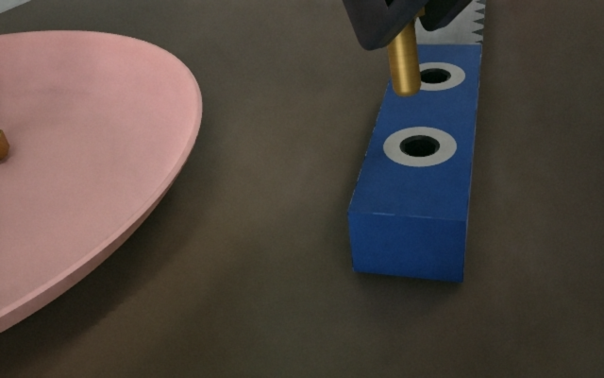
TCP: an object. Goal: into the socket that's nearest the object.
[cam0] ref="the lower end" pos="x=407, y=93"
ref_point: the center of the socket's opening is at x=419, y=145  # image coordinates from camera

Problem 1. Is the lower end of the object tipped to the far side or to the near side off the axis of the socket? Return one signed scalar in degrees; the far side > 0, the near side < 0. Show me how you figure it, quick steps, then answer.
Lower end at x=407, y=93
10 mm back along its center line: x=403, y=58
If it were straight, that would be at x=407, y=60
The difference has a component of 3.0 px to the far side
At about 1.61 px/mm, that's 3.0 / 1.61 = 1.9 mm
Its tail end leans asin(1.9 / 10) = 11° that way, so its lower end points to the near side
So: -11
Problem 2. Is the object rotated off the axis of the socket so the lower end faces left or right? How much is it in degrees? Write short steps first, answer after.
Lower end at x=407, y=93
10 mm back along its center line: x=403, y=58
If it were straight, that would be at x=407, y=60
The difference has a component of 4.0 px left
At about 3.69 px/mm, that's 4.0 / 3.69 = 1.1 mm
Its tail end leans asin(1.1 / 10) = 6° that way, so its lower end points right
So: 6° right
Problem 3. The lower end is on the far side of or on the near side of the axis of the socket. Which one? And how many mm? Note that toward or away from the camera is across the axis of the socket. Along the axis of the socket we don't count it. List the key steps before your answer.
Lower end at x=407, y=93, socket at x=419, y=145
Gap along the axis ≈ 15.2 mm
Pushed straight in, it lands at x=408, y=138
Its miss has a component of 7.6 px to the far side
Scale that way ≈ 1.86 px/mm
Offset = 7.6 / 1.86 = 4.1 mm
So: 4.1 mm to the far side
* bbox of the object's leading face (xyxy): [394, 88, 421, 97]
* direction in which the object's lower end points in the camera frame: [0.19, 0.89, 0.42]
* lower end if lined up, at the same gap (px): x=419, y=100
